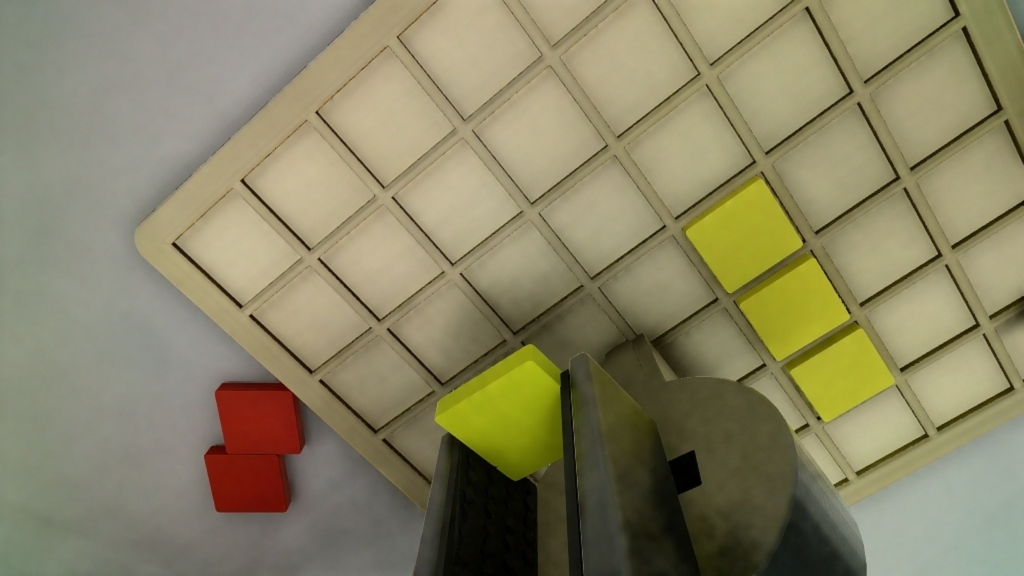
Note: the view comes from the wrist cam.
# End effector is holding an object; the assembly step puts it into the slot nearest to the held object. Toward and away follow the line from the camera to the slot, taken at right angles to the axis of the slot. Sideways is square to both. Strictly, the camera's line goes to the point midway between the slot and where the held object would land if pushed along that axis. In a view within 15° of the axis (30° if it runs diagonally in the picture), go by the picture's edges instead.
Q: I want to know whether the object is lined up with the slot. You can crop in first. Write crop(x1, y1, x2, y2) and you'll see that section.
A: crop(350, 166, 760, 576)
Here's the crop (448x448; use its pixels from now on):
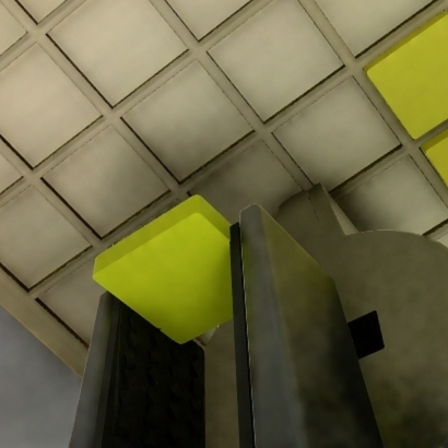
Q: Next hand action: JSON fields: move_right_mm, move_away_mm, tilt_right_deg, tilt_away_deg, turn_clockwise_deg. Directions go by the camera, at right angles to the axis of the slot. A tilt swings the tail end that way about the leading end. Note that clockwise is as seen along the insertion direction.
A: {"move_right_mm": 5.9, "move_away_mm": 1.1, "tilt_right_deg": 6, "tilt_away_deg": 7, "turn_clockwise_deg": -1}
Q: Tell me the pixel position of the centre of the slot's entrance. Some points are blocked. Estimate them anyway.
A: [313, 357]
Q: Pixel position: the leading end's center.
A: [230, 309]
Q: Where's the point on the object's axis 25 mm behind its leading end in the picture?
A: [142, 235]
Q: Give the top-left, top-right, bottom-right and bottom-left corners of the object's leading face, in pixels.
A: [180, 325], [282, 271], [285, 291], [179, 346]
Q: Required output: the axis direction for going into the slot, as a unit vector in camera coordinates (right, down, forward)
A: [0.62, 0.72, 0.31]
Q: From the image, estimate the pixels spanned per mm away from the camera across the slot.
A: 3.3
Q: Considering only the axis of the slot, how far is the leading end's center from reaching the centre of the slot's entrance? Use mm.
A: 22.4 mm
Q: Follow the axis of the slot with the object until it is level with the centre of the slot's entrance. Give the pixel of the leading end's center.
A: [295, 380]
